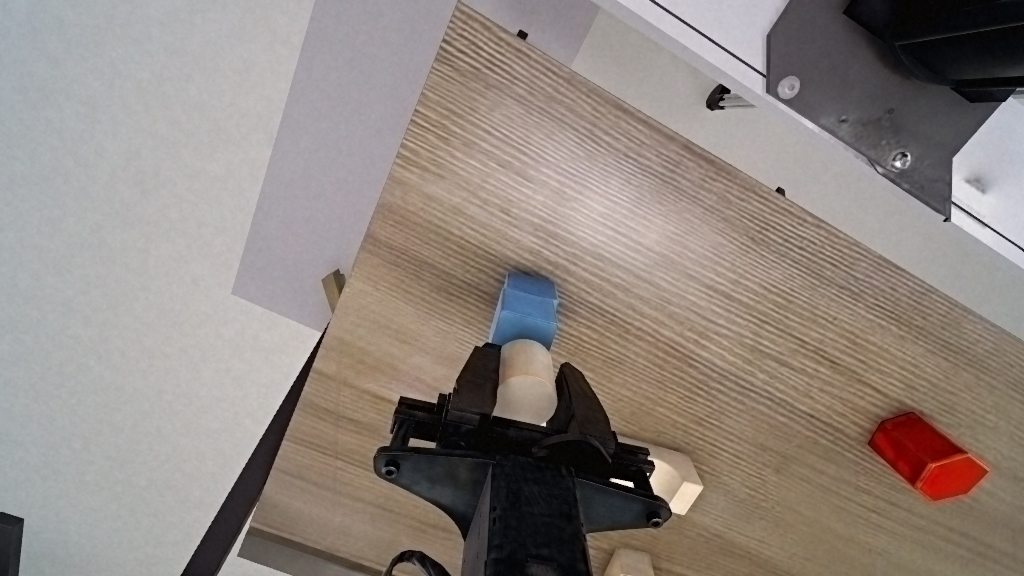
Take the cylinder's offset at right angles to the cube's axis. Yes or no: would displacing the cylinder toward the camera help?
Yes
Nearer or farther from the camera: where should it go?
nearer
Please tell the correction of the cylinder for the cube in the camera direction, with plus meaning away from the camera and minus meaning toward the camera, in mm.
-10.9 mm
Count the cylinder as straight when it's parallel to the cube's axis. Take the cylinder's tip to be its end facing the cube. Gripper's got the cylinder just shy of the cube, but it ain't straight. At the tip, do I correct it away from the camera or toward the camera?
Away
